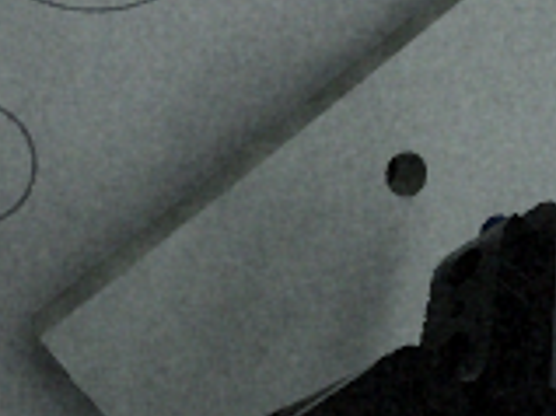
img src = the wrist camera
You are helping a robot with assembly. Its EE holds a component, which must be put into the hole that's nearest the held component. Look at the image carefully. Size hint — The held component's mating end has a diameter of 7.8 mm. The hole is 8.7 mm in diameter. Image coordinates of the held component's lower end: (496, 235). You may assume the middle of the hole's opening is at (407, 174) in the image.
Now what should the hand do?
Tilt the component's rear end 5° toward the top of the picture, pivoting on its leading end. Move the component 0.0079 m toward the top of the picture and 0.0059 m to the near side. Then slide it straight in.
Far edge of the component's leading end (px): (514, 238)
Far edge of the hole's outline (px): (426, 178)
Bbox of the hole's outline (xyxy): [387, 152, 426, 196]
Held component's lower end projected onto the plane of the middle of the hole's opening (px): (424, 218)
